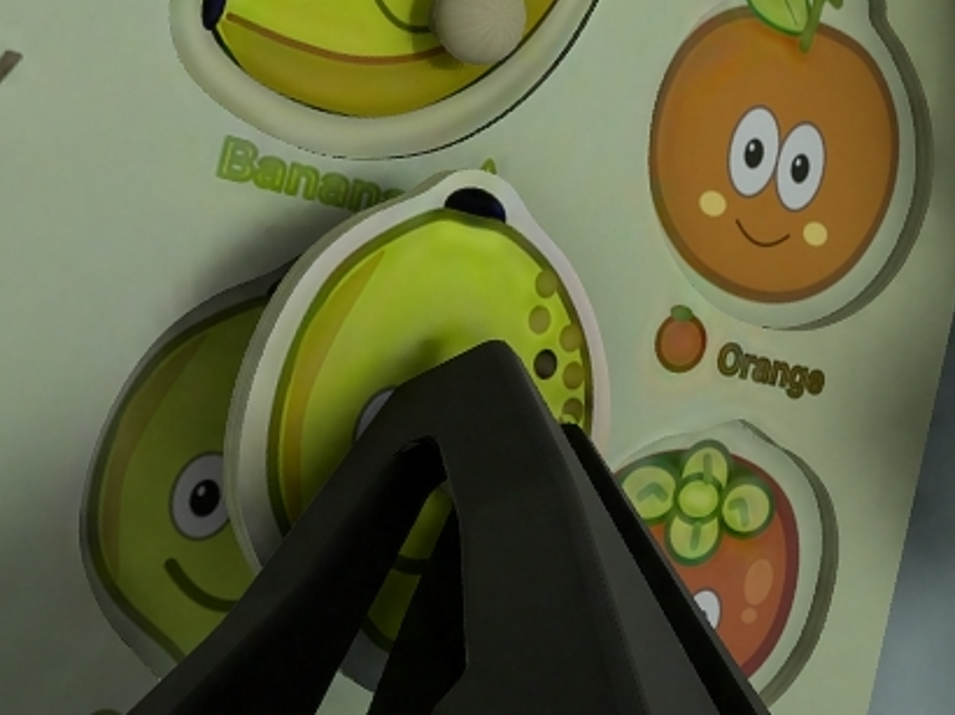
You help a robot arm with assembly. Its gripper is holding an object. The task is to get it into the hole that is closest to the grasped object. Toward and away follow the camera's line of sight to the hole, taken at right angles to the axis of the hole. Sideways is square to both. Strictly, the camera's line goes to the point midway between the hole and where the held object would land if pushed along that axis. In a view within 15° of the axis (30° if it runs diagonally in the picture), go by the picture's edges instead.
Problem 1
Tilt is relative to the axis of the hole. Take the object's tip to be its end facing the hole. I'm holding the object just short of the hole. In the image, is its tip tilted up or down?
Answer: Down

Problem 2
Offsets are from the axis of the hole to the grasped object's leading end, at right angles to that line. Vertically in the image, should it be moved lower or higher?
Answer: Lower
